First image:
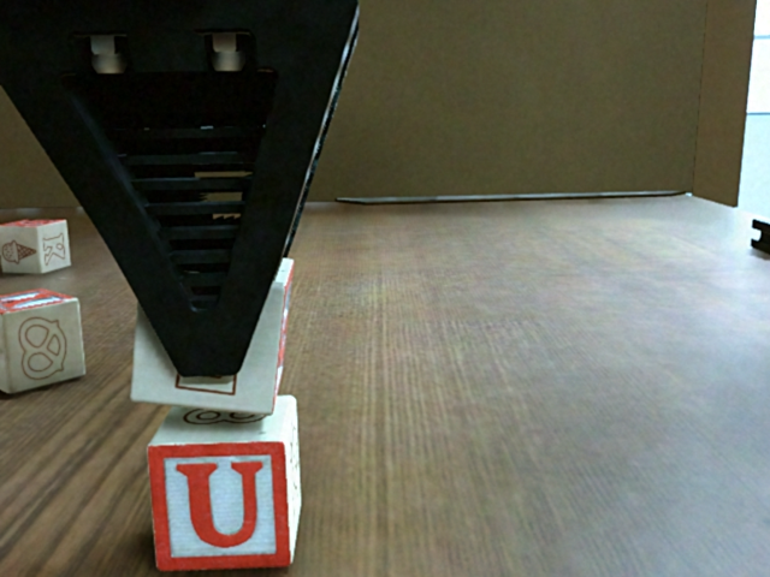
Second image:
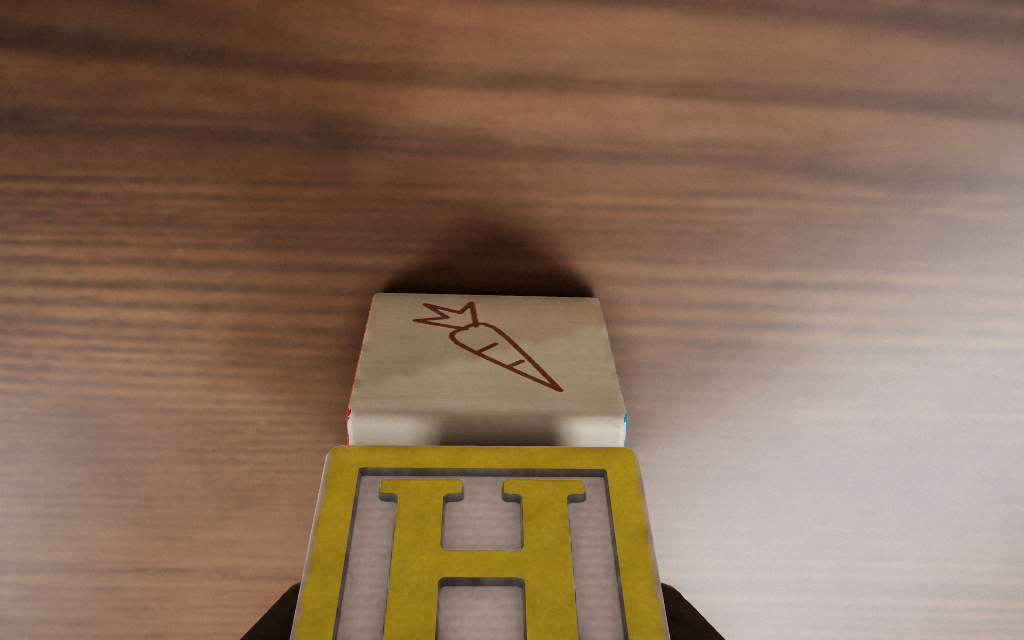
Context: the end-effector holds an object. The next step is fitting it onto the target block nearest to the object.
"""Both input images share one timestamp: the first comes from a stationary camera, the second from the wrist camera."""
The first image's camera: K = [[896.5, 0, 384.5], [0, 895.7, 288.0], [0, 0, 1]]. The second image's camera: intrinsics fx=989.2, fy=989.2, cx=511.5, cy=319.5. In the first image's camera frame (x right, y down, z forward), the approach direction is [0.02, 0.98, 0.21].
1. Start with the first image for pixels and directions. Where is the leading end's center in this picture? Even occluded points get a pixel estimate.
[211, 388]
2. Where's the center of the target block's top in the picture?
[226, 417]
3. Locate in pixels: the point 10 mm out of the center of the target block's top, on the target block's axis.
[223, 376]
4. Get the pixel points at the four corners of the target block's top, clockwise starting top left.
[173, 398], [295, 394], [286, 440], [145, 444]
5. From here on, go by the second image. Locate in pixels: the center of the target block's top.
[484, 527]
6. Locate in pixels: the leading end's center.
[482, 549]
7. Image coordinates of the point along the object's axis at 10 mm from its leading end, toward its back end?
[481, 630]
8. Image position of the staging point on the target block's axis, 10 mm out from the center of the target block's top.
[484, 589]
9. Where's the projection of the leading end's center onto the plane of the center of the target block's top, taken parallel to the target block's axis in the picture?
[482, 506]
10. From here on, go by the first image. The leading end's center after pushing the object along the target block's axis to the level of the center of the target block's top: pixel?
[213, 418]
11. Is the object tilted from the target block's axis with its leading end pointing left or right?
Left
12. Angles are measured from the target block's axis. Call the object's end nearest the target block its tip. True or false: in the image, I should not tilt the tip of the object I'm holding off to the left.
True
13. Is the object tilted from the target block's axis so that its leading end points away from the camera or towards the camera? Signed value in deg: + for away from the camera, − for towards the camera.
+2
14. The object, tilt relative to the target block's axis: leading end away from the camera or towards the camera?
Away
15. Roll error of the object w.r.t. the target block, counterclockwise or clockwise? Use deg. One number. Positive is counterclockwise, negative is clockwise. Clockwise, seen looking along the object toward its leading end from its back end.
+1
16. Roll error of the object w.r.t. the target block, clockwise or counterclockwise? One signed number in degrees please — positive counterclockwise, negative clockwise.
+1
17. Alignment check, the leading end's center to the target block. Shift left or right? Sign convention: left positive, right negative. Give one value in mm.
-2.9
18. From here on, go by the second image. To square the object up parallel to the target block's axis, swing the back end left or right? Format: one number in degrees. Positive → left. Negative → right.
-1
